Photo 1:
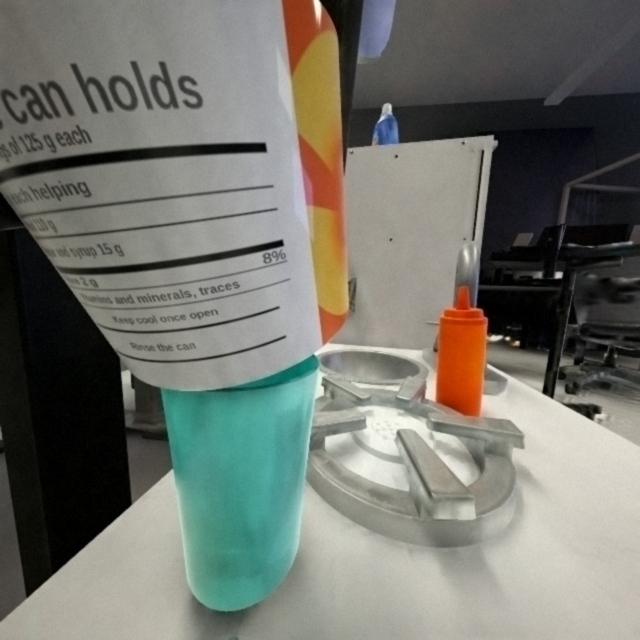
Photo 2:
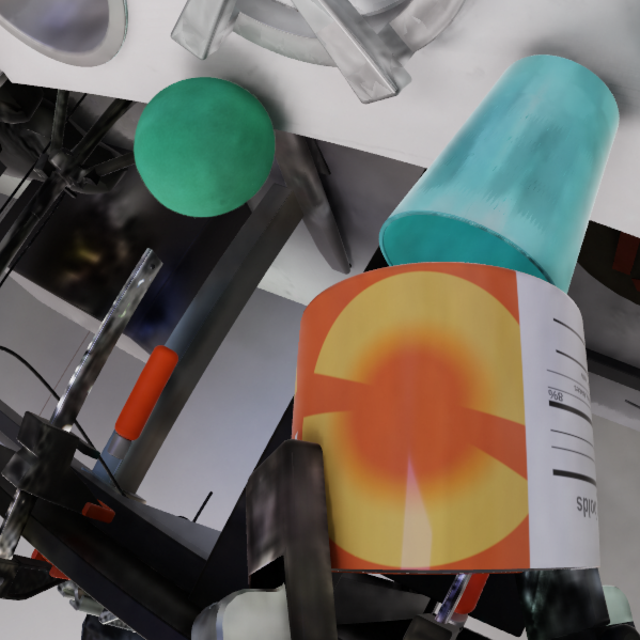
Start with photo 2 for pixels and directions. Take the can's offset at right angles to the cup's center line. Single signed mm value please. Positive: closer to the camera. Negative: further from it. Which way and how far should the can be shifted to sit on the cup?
-0.7

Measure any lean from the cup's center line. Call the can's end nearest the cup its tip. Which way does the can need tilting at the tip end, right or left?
Right

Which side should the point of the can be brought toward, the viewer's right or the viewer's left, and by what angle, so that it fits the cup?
The viewer's right, 25°

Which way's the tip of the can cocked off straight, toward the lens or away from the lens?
Away

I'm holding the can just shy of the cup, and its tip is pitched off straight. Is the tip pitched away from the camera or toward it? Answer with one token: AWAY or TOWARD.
AWAY

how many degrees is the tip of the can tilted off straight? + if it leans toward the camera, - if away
-5°
